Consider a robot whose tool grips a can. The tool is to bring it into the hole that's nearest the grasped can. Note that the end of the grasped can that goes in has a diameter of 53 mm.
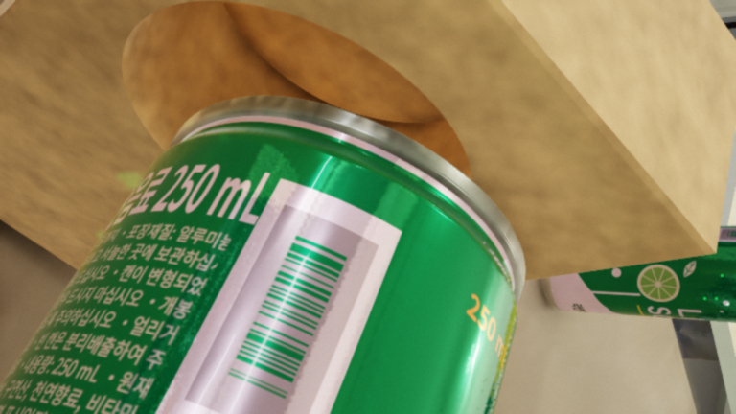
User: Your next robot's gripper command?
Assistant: Shift the can 11.5 mm to the left and 5.5 mm away from the viewer. Then push it straight in.
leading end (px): [343, 225]
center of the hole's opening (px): [292, 145]
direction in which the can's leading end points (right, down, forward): [0.35, -0.78, 0.52]
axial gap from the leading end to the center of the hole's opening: 11.5 mm
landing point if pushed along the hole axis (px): [372, 161]
